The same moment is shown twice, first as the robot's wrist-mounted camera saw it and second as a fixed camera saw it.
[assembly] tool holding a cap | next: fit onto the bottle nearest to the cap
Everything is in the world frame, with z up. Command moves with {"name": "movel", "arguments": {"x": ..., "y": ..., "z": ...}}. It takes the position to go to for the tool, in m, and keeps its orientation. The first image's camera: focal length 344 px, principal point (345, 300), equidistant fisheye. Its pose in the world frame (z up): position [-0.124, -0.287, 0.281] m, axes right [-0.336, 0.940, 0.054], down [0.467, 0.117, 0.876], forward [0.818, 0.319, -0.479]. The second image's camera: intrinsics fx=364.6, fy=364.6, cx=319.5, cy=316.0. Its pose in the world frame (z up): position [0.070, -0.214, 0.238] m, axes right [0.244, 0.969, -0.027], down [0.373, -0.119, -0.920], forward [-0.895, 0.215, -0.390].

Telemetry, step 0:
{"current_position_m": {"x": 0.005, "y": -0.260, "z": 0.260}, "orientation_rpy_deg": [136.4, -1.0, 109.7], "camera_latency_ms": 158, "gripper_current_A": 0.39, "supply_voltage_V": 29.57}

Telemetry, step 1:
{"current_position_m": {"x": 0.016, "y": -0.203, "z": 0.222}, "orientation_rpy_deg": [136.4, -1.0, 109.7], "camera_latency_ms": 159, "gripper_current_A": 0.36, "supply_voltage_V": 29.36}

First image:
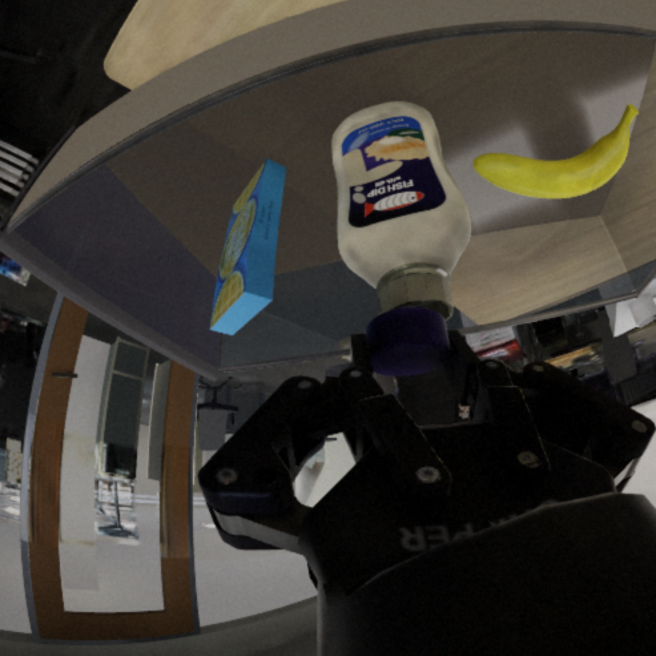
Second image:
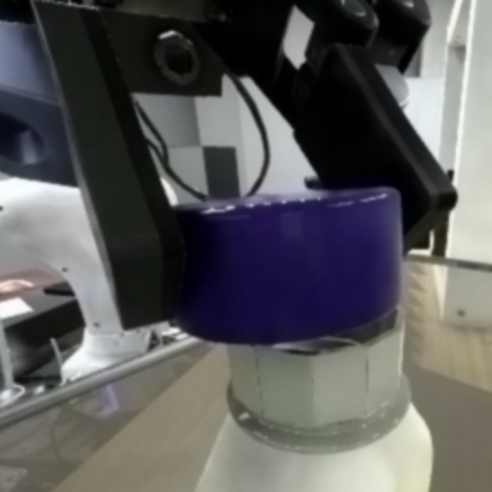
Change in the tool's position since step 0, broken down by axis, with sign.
{"x": 0.011, "y": 0.057, "z": -0.038}
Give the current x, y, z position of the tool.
{"x": 0.016, "y": -0.203, "z": 0.222}
